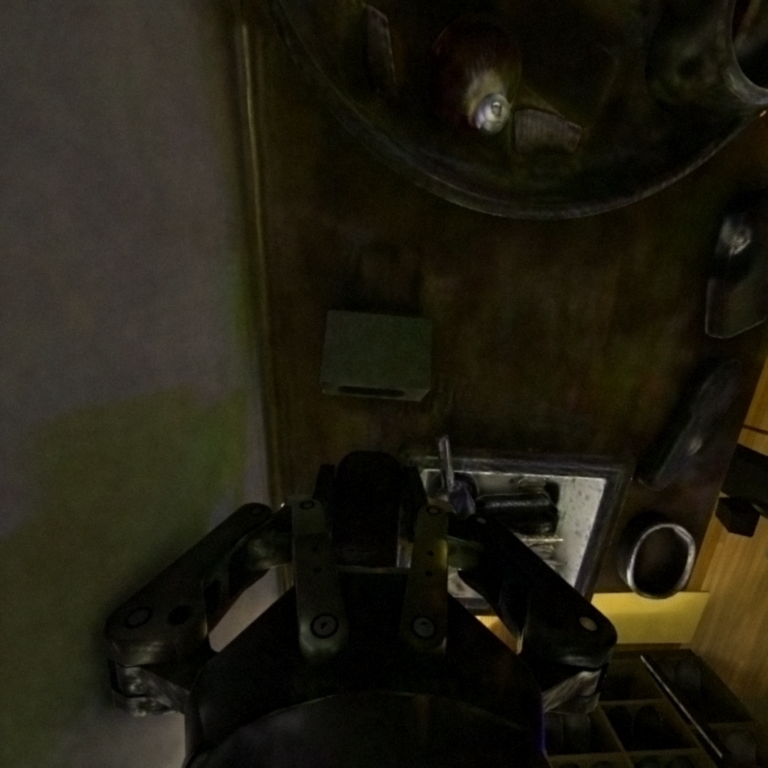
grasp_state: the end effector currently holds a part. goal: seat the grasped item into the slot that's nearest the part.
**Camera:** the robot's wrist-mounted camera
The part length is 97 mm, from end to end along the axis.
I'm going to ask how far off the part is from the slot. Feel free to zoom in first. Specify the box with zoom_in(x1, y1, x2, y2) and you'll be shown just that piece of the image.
zoom_in(190, 310, 530, 650)
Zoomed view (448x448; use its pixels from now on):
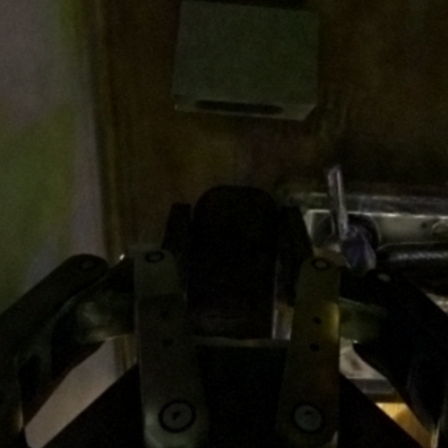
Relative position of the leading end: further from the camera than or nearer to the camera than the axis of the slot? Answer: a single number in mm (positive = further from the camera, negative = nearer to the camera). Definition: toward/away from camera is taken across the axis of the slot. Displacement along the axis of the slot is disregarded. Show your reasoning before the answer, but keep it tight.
Leading end at (238, 184), slot at (238, 107)
Gap along the axis ≈ 31.2 mm
Pushed straight in, it lands at (243, 112)
Its miss has a component of 4.0 px further from the camera
Scale that way ≈ 0.61 px/mm
Offset = 4.0 / 0.61 = 6.6 mm
Final answer: +6.6
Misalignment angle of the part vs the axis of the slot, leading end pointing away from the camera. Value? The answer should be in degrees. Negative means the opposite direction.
-12
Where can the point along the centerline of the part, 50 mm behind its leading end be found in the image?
(229, 310)
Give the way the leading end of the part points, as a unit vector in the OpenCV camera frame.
[0.07, -0.99, 0.09]
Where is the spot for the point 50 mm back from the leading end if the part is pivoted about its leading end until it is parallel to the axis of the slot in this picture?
(230, 317)
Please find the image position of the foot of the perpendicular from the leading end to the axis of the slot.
(233, 182)
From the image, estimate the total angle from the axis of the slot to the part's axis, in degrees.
12 degrees
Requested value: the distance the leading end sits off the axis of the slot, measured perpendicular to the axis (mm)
6.9 mm
